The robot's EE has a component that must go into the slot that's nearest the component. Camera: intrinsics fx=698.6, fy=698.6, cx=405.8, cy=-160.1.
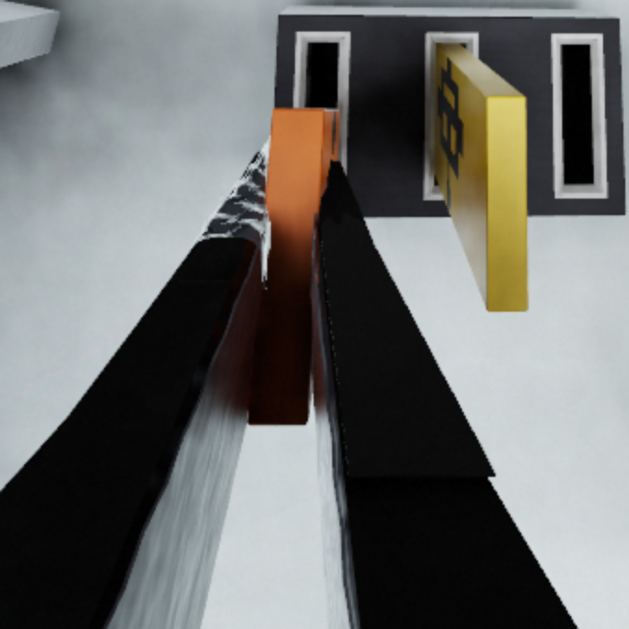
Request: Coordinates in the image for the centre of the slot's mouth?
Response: [320, 114]
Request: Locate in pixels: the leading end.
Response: [322, 183]
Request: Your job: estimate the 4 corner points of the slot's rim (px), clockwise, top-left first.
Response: [303, 38], [343, 38], [338, 192], [296, 192]
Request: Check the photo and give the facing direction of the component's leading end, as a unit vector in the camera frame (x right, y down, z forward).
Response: [-0.07, 0.36, 0.93]
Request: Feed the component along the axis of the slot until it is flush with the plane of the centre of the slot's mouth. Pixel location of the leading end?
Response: [323, 175]
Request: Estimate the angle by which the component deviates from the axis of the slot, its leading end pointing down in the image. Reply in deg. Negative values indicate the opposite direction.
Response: 12
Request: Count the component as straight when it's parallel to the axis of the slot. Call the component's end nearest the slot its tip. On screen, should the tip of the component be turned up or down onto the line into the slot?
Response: up
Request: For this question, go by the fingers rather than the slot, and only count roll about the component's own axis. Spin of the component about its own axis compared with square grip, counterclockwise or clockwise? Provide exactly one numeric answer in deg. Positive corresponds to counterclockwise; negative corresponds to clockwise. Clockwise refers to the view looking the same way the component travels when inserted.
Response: -1
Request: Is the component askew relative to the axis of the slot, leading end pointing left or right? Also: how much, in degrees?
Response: 0°
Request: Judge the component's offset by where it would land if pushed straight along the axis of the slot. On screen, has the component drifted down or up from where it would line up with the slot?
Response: Down
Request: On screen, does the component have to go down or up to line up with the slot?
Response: Up
